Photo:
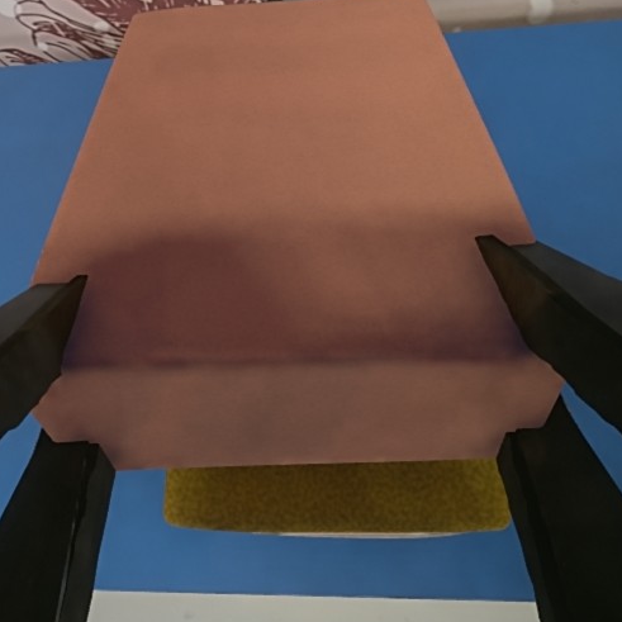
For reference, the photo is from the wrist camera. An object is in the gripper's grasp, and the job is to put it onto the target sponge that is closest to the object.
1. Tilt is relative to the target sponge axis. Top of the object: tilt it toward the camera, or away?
Toward

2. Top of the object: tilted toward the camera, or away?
Away

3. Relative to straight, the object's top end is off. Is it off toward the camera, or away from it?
away

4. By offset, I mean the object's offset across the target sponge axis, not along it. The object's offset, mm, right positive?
-6 mm

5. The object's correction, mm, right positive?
6 mm
